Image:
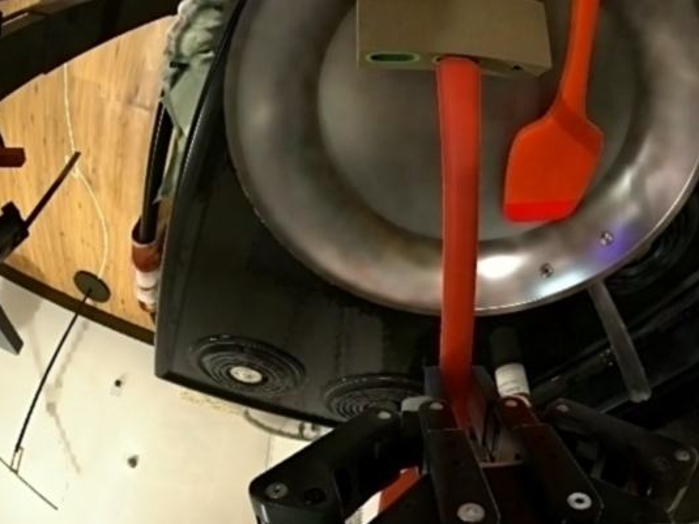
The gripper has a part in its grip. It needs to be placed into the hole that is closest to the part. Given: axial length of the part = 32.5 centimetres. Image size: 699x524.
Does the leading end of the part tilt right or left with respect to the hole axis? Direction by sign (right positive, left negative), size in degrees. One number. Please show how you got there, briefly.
Leading end at (458, 59)
50 mm back along its center line: (460, 160)
If it were straight, that would be at (462, 162)
The difference has a component of 1.8 px left
At about 2.24 px/mm, that's 1.8 / 2.24 = 0.8 mm
Its rear end leans asin(0.8 / 50) = 1° that way, so its leading end points right
Final answer: +1
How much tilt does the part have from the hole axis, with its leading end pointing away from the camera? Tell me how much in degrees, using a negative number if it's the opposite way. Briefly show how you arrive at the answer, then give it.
If it were straight, the part would be seen about 68° from end-on
It's seen about 62° from end-on
Its rear end leans 68 - 62 = 6° toward the camera, so its leading end points away from the camera
Final answer: +6
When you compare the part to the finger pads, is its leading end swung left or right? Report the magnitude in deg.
0°
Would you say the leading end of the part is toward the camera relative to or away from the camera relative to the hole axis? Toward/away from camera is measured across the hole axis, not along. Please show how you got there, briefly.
Leading end at (458, 59), hole at (457, 61)
Gap along the axis ≈ 2.3 mm
Pushed straight in, it lands at (457, 55)
Its miss has a component of 5.6 px toward the camera
Scale that way ≈ 0.75 px/mm
Offset = 5.6 / 0.75 = 7.5 mm
Final answer: Toward
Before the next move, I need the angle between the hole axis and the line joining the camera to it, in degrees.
68
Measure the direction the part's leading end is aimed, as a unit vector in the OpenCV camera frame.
[0.01, -0.99, -0.15]
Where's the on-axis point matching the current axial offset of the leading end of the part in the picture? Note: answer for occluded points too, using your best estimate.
(458, 65)
